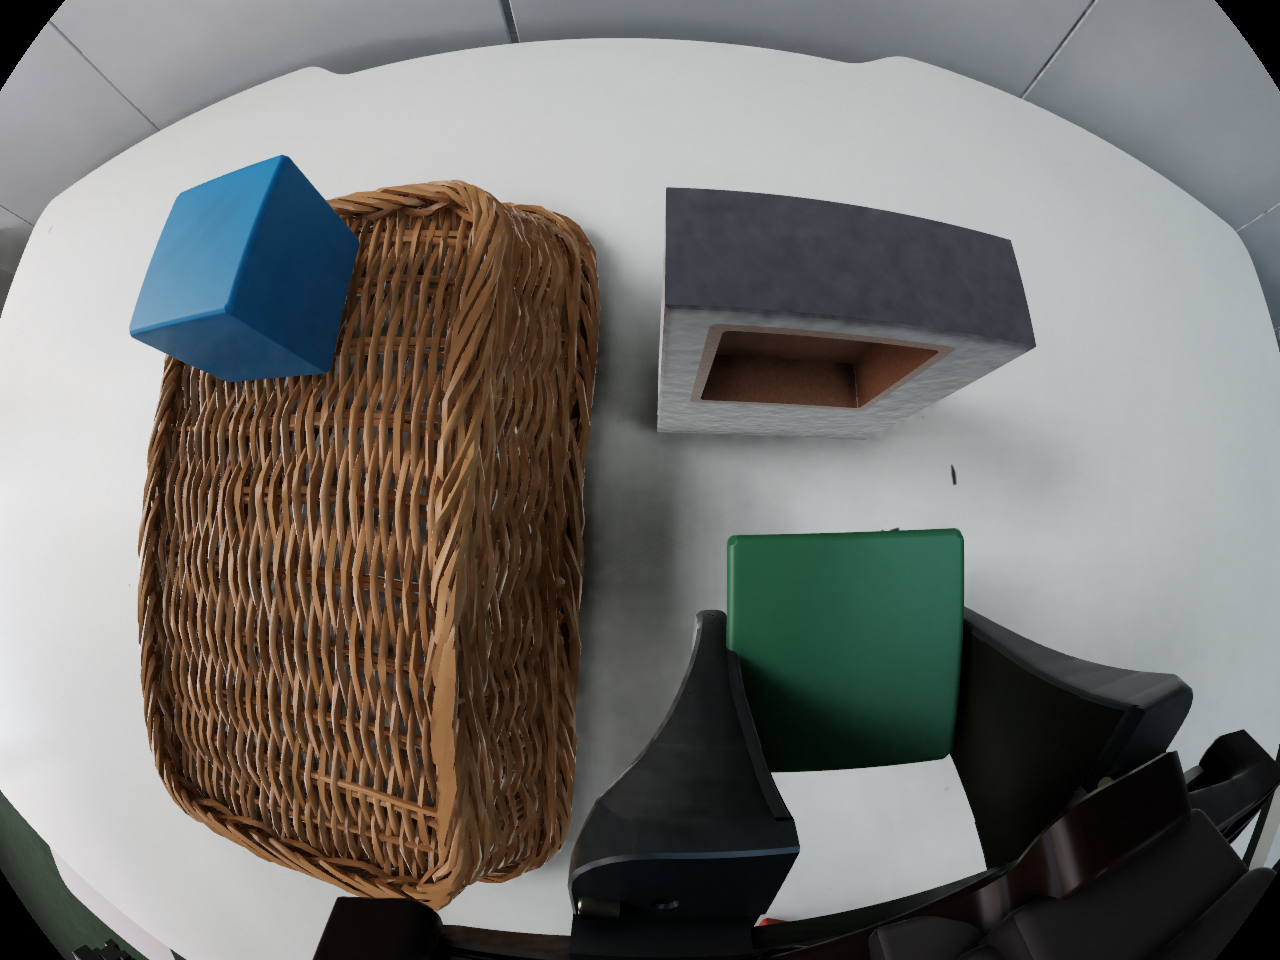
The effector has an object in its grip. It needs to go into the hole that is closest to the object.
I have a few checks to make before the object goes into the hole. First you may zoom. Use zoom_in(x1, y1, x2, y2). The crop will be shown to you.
zoom_in(520, 230, 1170, 880)
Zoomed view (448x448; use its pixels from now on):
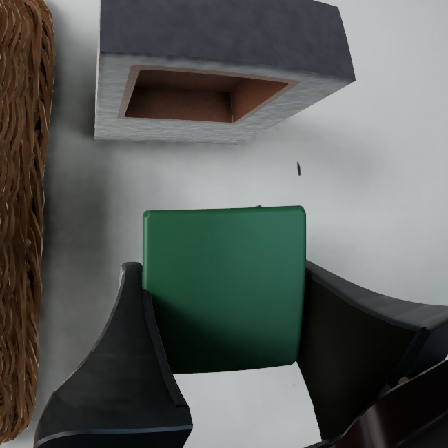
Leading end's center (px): [213, 210]
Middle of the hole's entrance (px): [197, 101]
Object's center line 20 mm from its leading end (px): [213, 267]
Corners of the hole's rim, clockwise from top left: [140, 69], [290, 83], [233, 122], [124, 117]
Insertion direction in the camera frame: [0.03, -0.99, 0.13]
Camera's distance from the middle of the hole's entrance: 13.9 cm
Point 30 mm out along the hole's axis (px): [200, 179]
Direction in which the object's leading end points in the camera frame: [0.00, -0.99, 0.13]
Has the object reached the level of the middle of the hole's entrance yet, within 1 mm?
No
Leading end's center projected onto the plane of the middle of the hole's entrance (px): [209, 96]
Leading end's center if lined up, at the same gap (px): [200, 210]
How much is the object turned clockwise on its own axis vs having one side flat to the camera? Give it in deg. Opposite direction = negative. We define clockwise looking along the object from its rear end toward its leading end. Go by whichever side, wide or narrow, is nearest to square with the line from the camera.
11
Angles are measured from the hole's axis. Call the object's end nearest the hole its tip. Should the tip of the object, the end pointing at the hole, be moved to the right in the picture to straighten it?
Yes
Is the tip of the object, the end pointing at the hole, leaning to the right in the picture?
No
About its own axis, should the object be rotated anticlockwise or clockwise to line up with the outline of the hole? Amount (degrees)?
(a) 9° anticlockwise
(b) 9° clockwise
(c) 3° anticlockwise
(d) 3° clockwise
b
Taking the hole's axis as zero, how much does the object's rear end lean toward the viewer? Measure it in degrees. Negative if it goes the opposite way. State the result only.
-1
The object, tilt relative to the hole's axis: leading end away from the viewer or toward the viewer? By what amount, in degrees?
Toward, 1°
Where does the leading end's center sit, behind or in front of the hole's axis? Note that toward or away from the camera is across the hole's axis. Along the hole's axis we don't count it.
In front
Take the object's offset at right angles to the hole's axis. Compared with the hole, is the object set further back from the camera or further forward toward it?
Further forward
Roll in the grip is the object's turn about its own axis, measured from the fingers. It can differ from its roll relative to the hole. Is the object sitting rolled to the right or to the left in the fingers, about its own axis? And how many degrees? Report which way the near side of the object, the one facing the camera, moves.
Left, 10°
